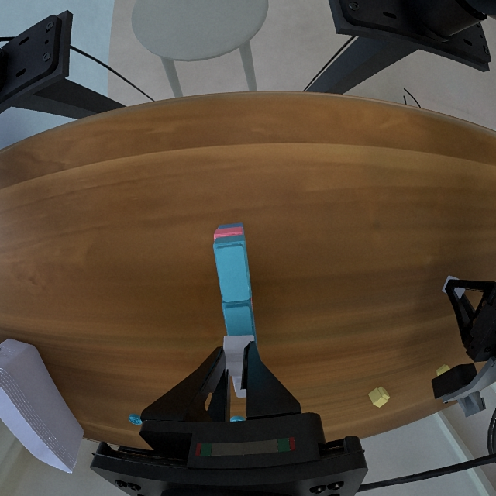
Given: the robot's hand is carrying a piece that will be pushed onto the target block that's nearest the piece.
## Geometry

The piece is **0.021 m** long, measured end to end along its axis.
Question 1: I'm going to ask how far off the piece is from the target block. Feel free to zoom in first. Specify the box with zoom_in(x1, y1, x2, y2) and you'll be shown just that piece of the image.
zoom_in(190, 270, 300, 380)
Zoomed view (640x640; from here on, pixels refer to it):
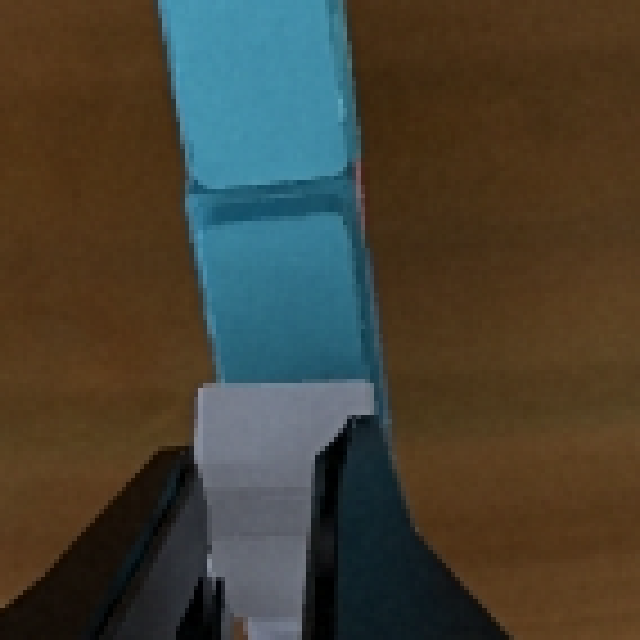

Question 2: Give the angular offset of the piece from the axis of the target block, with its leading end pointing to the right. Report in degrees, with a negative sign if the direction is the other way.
+1

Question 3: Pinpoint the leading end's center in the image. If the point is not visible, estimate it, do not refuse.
(290, 434)

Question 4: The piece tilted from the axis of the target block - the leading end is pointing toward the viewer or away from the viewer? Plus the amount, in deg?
Toward, 12°

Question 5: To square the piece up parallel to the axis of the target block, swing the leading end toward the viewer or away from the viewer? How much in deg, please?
Away, 12°

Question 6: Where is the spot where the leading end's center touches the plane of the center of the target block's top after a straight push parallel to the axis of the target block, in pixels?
(289, 402)

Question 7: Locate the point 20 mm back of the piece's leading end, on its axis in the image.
(290, 573)

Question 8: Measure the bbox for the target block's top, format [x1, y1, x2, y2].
[193, 211, 379, 474]

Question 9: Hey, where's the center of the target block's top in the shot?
(290, 351)

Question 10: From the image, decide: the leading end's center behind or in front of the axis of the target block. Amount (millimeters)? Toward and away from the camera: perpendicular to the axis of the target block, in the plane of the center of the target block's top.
Behind, 7.9 mm

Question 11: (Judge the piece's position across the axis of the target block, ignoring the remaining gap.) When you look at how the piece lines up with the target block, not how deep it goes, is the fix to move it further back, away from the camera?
No

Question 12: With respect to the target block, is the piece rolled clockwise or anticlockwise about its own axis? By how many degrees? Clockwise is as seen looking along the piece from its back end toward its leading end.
Clockwise, 4°

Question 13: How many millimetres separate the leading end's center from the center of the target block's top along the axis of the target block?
6.3 mm

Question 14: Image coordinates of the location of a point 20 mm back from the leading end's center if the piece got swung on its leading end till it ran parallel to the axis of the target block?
(291, 549)

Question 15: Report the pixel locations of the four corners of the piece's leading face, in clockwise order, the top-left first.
(197, 383), (373, 378), (375, 480), (213, 485)

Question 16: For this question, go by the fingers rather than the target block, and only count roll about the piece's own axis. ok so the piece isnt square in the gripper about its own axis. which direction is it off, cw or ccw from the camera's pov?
cw

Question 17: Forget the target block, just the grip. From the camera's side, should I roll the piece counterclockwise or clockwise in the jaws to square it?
counterclockwise

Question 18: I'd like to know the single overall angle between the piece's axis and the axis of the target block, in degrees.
12°

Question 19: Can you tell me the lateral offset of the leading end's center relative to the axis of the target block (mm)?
7.9 mm
